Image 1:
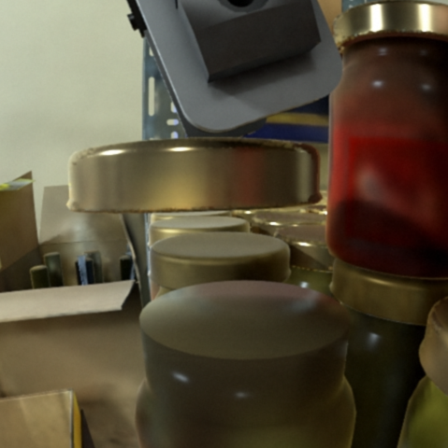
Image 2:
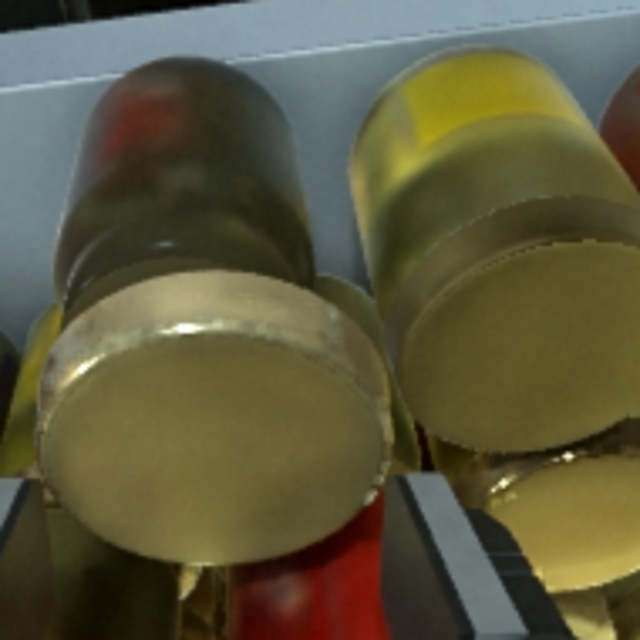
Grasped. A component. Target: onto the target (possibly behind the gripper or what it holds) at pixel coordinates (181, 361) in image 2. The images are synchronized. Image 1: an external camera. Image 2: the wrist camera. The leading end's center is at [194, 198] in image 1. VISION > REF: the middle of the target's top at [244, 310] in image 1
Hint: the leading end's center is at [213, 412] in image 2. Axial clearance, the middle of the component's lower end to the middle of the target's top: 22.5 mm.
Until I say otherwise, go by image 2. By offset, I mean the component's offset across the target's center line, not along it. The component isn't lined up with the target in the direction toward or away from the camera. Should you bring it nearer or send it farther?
Farther

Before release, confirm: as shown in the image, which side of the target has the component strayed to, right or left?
Right

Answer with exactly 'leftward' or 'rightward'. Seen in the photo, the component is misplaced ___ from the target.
rightward

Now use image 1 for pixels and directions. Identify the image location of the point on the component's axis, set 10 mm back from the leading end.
[194, 150]

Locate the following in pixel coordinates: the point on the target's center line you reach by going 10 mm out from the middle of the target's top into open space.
[244, 262]

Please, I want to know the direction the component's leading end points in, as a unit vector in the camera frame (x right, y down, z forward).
[-0.01, 0.94, 0.35]

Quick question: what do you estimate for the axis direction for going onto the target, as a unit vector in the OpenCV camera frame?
[-0.01, 0.94, 0.35]

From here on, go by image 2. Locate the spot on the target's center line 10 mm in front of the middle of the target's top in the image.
[180, 401]

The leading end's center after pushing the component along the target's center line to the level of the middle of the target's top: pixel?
[213, 317]

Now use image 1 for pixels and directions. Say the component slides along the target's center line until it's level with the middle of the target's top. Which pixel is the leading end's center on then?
[197, 302]

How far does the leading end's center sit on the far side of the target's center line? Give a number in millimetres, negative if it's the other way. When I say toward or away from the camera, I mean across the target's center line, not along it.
5

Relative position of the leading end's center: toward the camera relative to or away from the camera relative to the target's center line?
Away

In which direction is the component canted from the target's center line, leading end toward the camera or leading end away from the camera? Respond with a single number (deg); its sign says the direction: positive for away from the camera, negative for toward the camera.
0
